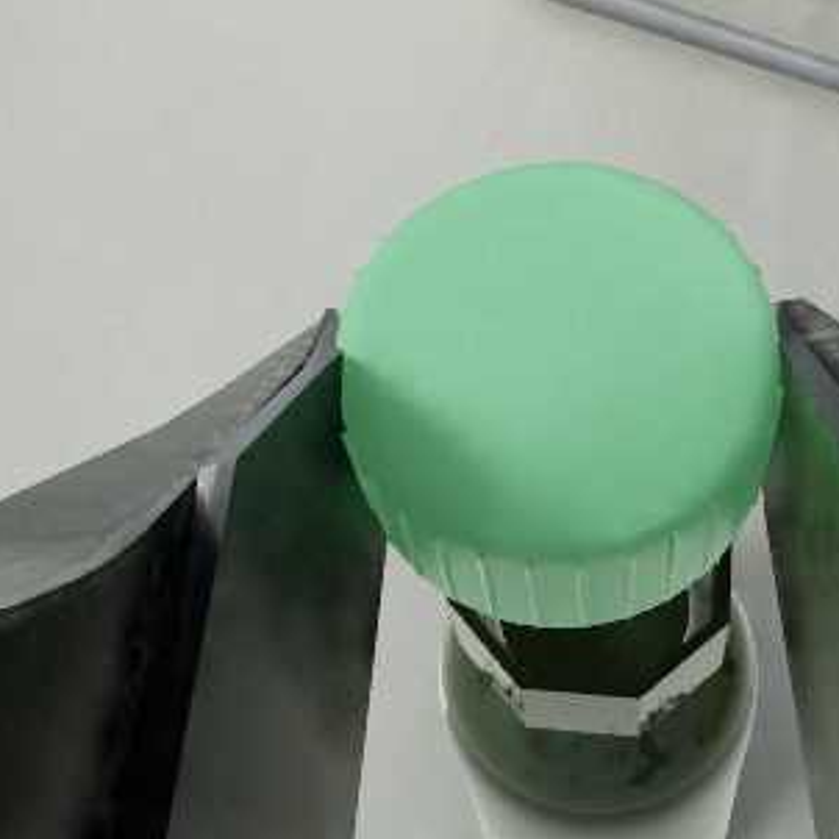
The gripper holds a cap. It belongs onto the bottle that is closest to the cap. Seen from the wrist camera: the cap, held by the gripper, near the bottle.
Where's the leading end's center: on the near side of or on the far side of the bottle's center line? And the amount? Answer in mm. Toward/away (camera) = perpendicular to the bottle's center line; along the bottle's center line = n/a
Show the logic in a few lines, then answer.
Leading end at [561, 431], bottle at [592, 555]
Gap along the axis ≈ 25.5 mm
Pushed straight on, it lands at [570, 537]
Its miss has a component of 19.2 px to the far side
Scale that way ≈ 9.02 px/mm
Offset = 19.2 / 9.02 = 2.1 mm
Answer: far side, 2.1 mm
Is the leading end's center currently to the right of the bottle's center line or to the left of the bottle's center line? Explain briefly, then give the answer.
Leading end at [561, 431], bottle at [592, 555]
Gap along the axis ≈ 25.5 mm
Pushed straight on, it lands at [570, 537]
Its miss has a component of 20.4 px left
Scale that way ≈ 9.55 px/mm
Offset = 20.4 / 9.55 = 2.1 mm
Answer: left
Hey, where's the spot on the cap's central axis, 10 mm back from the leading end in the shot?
[558, 382]
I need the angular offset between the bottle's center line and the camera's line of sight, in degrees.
21°
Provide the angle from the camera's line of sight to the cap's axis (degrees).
24°
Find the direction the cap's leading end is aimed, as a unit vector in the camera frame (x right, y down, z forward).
[0.04, 0.48, 0.87]
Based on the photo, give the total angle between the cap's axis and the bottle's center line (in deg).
2°
